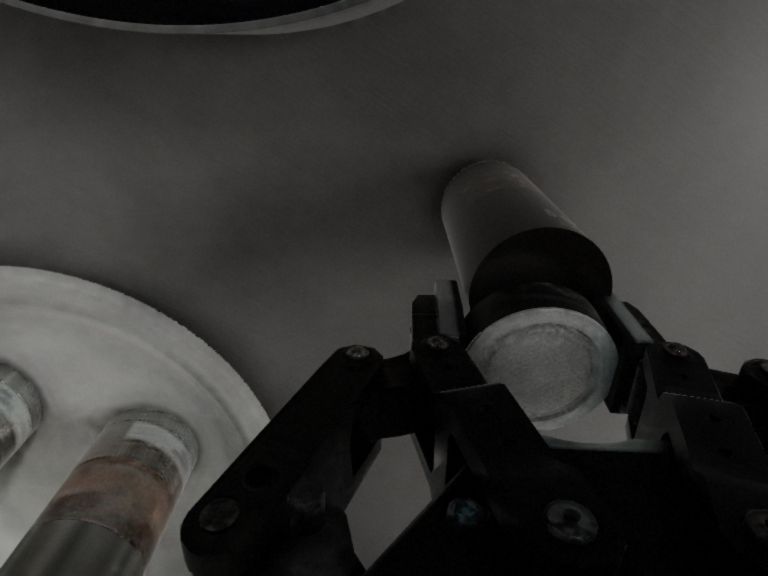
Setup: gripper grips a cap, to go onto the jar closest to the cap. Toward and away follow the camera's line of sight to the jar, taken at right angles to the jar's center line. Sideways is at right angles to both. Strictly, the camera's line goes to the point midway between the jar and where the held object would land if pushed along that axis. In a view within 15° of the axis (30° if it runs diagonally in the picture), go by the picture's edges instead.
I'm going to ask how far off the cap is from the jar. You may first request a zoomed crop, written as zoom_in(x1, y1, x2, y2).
zoom_in(330, 130, 660, 460)
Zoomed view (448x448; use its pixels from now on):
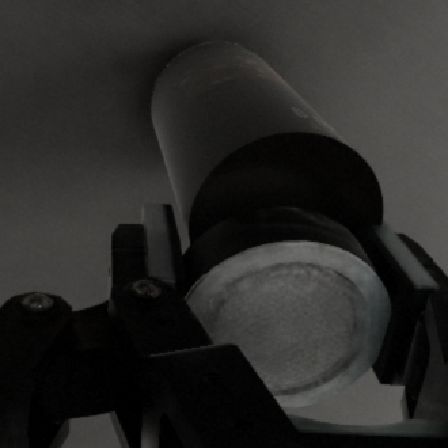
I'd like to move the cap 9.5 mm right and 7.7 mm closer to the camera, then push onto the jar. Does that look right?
No. Swing the cap's back end 3° right and 4° closer to the camera, pivoting on its leading end. Then make that move, and push it straight on.
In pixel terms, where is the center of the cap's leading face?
(268, 292)
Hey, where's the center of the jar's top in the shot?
(285, 224)
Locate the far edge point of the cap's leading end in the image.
(304, 358)
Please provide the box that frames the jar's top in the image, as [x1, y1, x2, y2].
[189, 132, 382, 306]
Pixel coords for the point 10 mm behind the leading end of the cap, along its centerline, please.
(279, 323)
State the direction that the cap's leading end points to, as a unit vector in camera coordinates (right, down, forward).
[0.02, -0.50, 0.86]
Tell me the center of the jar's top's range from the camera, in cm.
15.8 cm
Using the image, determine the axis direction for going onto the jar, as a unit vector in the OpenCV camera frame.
[0.01, -0.42, 0.91]
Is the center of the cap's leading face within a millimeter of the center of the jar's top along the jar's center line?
no
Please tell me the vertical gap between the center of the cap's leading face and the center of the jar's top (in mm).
8.8 mm
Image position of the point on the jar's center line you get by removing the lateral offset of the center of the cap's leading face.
(296, 243)
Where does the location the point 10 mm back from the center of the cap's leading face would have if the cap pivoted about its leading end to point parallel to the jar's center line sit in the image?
(280, 319)
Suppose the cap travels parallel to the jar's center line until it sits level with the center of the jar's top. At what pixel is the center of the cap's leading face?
(258, 271)
